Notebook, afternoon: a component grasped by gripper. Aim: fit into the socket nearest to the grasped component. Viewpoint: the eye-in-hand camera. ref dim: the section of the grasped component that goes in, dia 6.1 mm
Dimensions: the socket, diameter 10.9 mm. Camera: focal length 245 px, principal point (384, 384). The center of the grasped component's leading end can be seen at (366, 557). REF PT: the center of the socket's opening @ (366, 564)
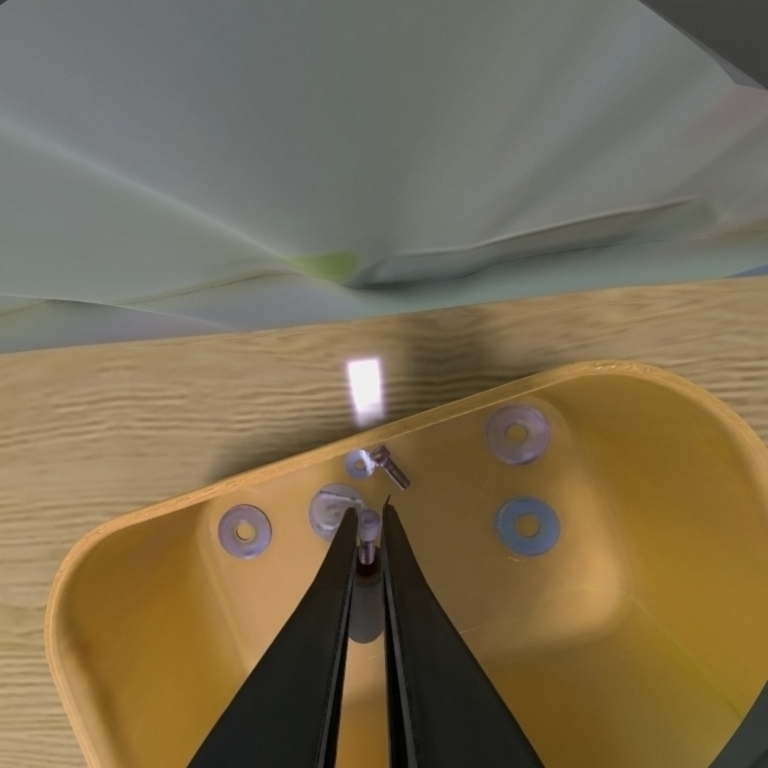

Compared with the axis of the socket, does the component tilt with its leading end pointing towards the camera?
No
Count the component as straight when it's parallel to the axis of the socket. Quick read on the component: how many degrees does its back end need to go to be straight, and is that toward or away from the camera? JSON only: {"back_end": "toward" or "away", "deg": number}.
{"back_end": "away", "deg": 8}
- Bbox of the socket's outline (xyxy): [353, 552, 379, 577]
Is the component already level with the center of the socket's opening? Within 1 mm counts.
No
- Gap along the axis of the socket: 3.4 mm
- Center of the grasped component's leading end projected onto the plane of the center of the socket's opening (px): (366, 564)
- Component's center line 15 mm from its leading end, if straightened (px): (367, 527)
